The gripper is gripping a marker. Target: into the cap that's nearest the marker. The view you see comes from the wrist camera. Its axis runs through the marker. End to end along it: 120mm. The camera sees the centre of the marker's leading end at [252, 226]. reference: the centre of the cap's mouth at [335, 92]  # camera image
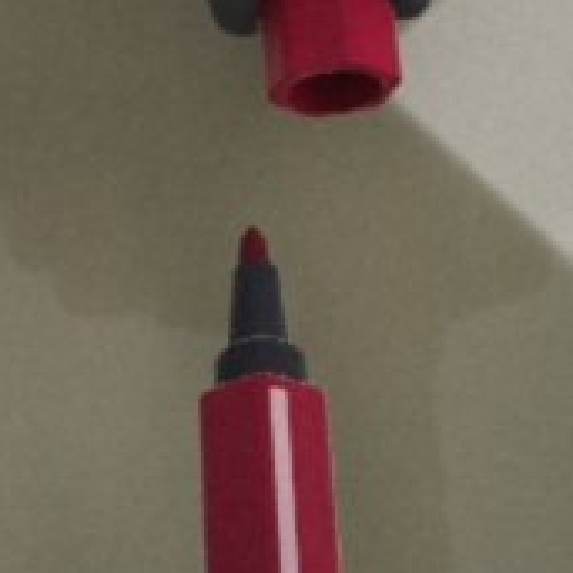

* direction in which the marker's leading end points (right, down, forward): [-0.03, -0.79, 0.62]
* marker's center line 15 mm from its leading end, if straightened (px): [267, 403]
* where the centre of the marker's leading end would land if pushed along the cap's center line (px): [239, 80]
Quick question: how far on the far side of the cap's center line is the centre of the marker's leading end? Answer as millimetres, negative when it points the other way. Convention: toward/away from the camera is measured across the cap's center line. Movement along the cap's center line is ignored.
-4.2
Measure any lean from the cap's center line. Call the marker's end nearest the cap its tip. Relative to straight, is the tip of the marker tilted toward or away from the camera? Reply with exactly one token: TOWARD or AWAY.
AWAY
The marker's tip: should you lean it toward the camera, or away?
toward
